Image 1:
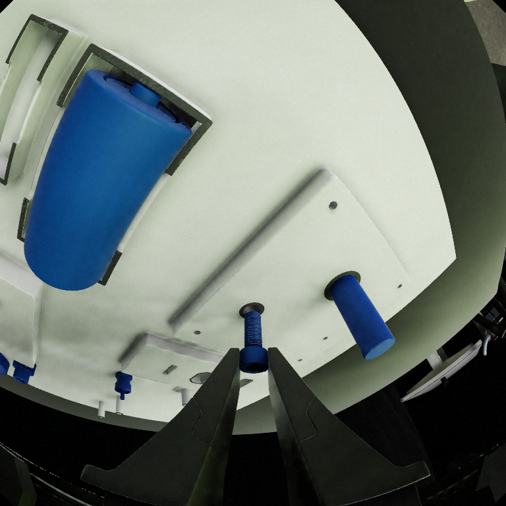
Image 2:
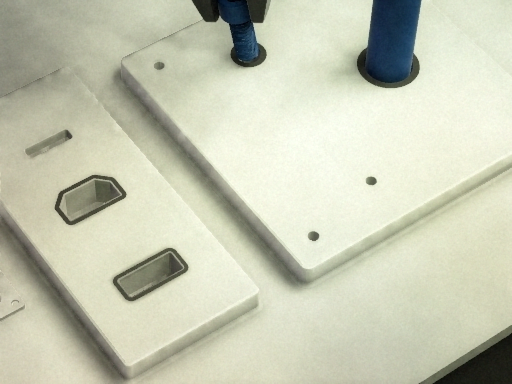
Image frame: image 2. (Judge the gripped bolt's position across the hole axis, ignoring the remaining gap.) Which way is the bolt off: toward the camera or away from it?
Toward the camera, 1.8 mm.

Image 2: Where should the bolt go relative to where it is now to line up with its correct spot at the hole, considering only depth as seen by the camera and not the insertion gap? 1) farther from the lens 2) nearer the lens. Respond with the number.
1

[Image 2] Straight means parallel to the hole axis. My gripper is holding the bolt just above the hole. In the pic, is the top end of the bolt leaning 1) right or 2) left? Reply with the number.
2
